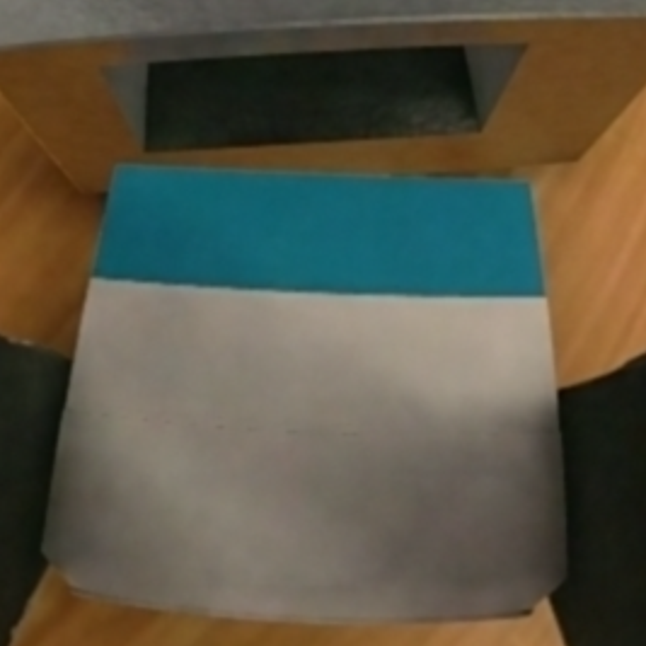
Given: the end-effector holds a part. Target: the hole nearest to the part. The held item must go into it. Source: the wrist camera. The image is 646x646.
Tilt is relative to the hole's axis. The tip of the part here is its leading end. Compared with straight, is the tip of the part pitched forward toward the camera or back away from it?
The tip is pitched back away from the camera.
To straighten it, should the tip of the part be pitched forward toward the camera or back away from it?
The tip should be pitched forward toward the camera.
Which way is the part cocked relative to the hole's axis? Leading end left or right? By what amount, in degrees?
Right, 5.8°
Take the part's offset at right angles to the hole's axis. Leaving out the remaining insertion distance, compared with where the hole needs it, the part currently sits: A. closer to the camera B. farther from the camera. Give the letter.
B
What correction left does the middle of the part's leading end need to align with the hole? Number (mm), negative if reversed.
-1
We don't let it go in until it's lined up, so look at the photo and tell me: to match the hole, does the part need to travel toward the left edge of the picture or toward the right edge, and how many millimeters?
Toward the right edge, 1 mm
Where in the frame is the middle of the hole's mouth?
(315, 103)
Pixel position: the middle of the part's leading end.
(321, 225)
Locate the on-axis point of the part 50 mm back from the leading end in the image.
(306, 533)
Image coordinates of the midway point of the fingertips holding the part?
(313, 384)
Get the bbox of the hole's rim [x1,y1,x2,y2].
[98, 42, 530, 153]
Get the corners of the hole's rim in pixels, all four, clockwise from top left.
(98, 66), (530, 42), (480, 133), (144, 153)
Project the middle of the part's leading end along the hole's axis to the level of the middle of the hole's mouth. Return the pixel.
(313, 122)
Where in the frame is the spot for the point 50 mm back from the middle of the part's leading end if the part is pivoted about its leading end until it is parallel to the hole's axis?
(342, 529)
